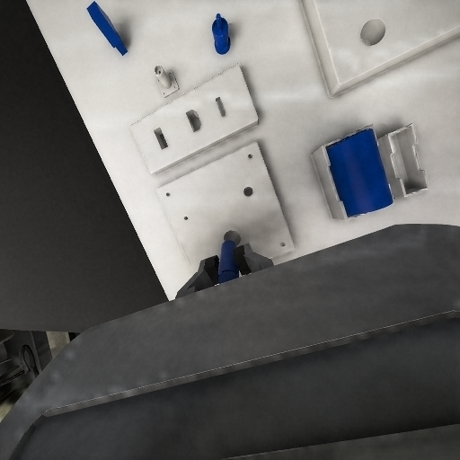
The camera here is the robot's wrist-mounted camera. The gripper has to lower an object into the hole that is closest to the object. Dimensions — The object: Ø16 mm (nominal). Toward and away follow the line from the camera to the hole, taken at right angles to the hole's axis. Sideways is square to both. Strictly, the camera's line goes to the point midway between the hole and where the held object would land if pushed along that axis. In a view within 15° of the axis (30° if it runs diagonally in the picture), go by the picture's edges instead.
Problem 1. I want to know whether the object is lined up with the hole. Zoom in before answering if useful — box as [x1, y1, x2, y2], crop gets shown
[190, 200, 290, 300]
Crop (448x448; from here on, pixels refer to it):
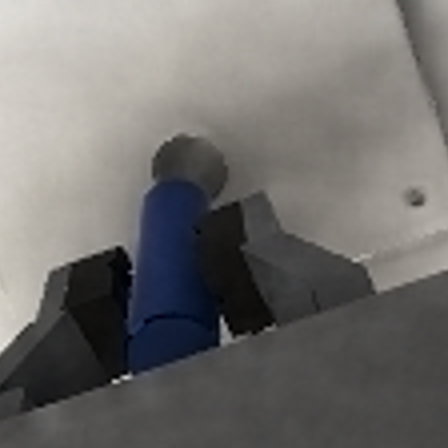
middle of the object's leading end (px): (176, 210)
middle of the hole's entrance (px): (189, 172)
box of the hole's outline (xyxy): [153, 135, 226, 208]
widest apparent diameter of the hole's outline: 75 px
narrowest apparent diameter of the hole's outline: 72 px
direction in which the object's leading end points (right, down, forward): [0.01, -0.37, 0.93]
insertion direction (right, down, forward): [0.11, -0.15, 0.98]
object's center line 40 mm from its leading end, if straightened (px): (148, 273)
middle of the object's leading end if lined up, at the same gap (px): (187, 174)
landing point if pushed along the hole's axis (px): (177, 207)

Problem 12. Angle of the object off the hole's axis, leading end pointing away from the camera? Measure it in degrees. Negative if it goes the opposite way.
-9.4

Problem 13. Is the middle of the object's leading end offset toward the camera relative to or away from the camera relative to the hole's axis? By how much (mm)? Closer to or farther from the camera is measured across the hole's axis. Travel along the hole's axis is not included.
away, 9 mm

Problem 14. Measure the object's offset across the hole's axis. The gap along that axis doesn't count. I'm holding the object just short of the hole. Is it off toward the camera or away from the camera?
It's off away from the camera.

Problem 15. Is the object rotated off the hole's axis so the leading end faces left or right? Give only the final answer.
left

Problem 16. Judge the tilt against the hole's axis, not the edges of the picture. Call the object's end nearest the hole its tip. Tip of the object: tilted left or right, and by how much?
Left by 10.7°
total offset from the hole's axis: 9 mm
